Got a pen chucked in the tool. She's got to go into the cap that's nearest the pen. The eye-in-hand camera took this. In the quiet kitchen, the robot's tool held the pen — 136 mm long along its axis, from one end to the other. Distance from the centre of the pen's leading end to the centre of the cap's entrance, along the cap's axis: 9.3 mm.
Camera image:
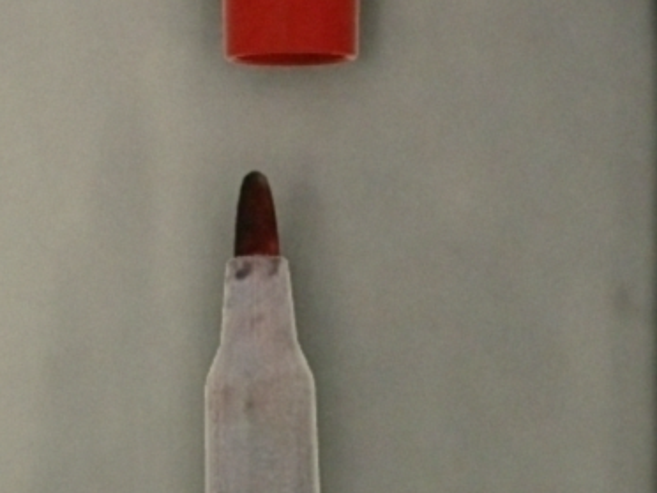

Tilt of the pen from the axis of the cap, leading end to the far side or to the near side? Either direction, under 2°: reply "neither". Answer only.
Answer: far side

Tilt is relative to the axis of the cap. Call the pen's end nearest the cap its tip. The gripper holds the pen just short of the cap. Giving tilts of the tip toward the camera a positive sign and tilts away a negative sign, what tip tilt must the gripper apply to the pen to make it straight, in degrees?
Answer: +12°

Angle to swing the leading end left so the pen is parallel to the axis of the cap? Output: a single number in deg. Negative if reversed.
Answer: -1

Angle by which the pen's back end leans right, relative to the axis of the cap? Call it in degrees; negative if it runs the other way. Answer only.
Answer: +1

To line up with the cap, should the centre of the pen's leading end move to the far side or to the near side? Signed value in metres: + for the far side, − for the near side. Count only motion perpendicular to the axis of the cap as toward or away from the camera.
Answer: +0.0079

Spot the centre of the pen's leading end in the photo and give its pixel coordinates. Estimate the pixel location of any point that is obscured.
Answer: (254, 171)

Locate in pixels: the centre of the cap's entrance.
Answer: (291, 59)

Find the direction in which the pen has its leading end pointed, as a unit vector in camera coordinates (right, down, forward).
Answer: [-0.02, -0.99, 0.13]

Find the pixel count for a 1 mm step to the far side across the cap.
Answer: 1.4

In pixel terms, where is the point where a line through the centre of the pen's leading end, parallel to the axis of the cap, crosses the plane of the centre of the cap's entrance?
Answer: (254, 48)
